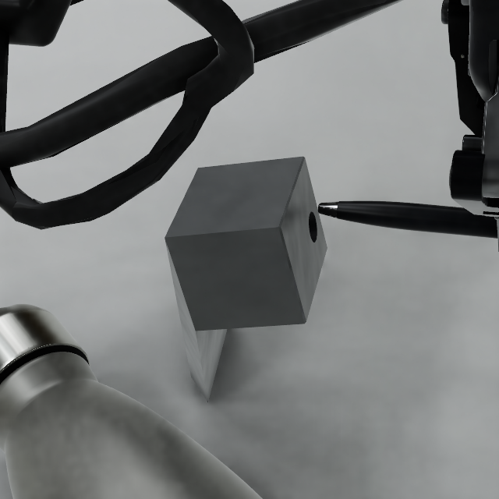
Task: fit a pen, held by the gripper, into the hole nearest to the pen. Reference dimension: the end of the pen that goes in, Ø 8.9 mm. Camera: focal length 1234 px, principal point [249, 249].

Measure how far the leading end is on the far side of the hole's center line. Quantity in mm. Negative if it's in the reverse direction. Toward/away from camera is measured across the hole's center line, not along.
-4
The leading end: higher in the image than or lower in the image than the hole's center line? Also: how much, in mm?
higher, 6 mm
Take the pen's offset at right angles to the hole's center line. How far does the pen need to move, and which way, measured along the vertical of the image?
6 mm toward the bottom
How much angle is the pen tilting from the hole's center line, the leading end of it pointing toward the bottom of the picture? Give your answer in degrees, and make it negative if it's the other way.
-11
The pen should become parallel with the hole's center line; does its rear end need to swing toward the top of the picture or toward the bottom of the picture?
up
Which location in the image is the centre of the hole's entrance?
[313, 227]
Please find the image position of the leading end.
[318, 208]
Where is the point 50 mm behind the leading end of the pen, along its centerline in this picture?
[470, 222]
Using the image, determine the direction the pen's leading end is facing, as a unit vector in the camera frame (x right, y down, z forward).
[-0.95, -0.10, 0.29]
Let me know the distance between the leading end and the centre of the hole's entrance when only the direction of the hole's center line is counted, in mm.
3 mm
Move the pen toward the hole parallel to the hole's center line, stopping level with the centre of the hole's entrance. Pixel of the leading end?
[308, 209]
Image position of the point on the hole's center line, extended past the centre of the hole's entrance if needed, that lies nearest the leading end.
[322, 226]
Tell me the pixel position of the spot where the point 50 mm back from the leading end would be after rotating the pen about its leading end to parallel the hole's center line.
[470, 193]
